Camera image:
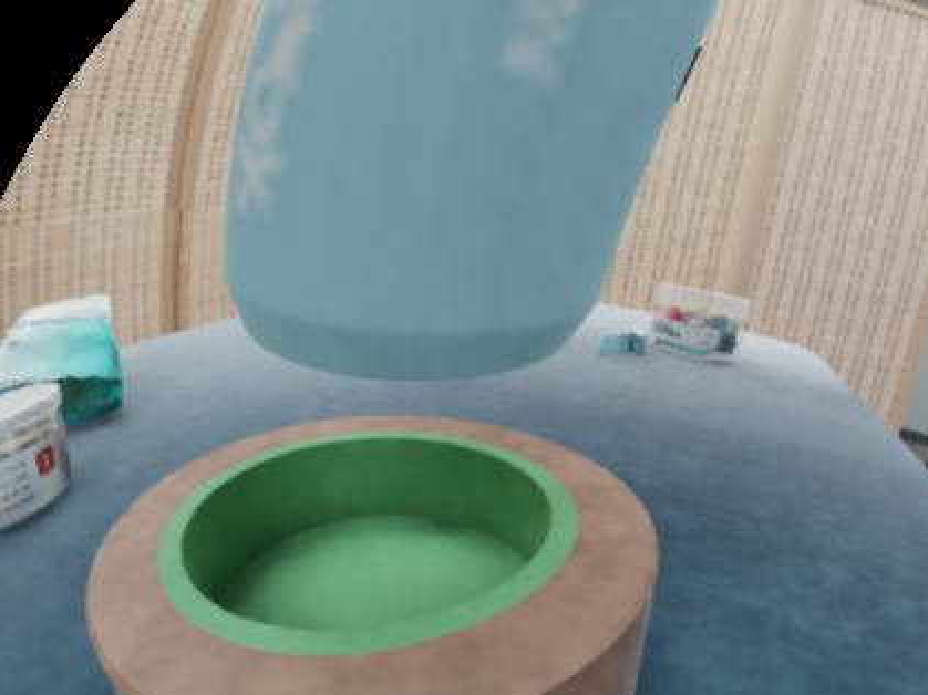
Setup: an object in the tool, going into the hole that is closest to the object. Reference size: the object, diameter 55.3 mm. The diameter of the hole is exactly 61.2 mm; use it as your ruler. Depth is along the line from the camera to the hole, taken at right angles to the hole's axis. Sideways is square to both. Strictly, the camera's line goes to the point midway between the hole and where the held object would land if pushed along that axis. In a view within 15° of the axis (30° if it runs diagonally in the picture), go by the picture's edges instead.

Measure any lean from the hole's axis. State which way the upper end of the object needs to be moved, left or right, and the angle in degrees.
Left, 2 degrees
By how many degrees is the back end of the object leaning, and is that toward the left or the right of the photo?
2°, toward the right.
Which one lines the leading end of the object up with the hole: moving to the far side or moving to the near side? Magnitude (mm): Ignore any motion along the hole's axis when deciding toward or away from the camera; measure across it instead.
Near side, 4.1 mm
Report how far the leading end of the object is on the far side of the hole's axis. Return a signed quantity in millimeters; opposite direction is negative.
4.1
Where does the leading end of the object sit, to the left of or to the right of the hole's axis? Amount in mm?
Right, 6.9 mm
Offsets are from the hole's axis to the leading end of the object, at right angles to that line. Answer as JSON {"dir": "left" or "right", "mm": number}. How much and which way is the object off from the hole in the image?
{"dir": "right", "mm": 6.9}
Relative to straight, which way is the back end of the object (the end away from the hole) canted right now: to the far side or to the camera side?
Camera side
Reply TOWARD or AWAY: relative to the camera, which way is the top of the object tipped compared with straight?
TOWARD
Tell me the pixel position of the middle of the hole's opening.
(363, 504)
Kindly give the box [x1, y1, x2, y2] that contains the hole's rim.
[180, 438, 551, 630]
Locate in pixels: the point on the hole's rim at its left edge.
(188, 521)
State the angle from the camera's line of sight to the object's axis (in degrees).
69°
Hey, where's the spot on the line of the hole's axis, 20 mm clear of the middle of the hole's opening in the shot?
(359, 377)
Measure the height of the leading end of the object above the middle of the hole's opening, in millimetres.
30.6 mm
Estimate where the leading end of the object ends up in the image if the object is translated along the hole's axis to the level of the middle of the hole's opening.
(404, 490)
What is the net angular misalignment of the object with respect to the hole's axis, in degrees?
16°
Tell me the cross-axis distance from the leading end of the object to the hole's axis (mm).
8.1 mm
